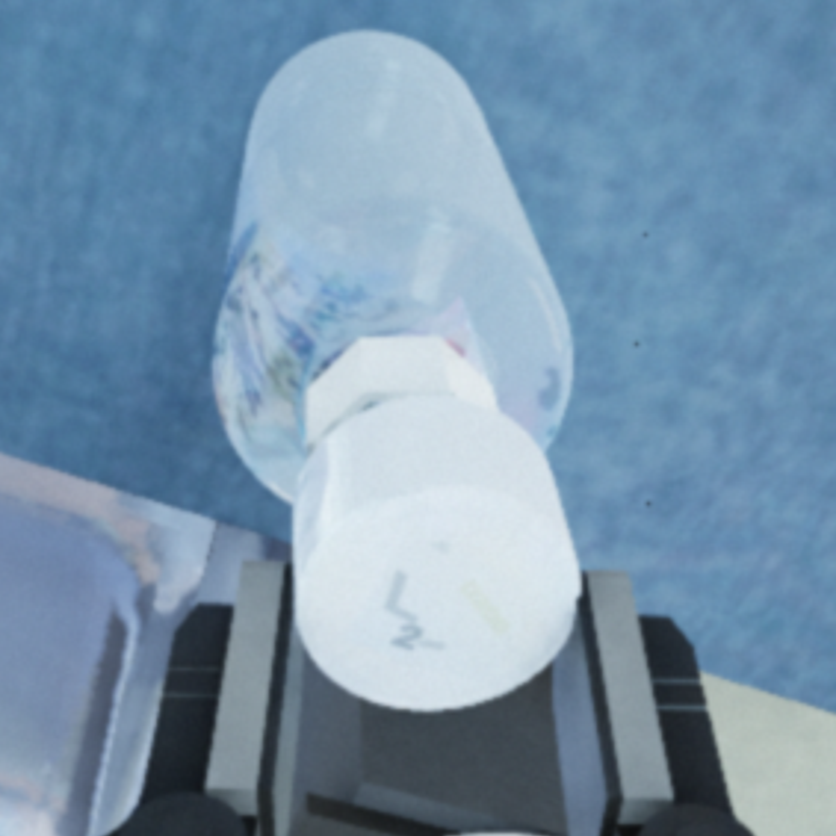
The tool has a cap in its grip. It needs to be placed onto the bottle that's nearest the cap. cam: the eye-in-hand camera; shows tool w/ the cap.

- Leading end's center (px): (423, 503)
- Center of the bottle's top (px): (408, 482)
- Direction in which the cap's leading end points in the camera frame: [-0.08, -0.62, 0.78]
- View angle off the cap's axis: 36°
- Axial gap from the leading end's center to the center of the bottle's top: 5.0 mm
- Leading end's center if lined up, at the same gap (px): (410, 501)
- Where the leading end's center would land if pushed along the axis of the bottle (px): (421, 484)
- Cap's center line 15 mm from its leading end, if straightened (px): (431, 567)

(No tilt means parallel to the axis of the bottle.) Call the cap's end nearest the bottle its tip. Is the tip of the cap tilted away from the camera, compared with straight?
No

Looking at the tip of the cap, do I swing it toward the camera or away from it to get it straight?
Away

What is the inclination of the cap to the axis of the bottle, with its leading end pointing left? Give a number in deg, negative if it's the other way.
1
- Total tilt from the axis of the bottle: 6°
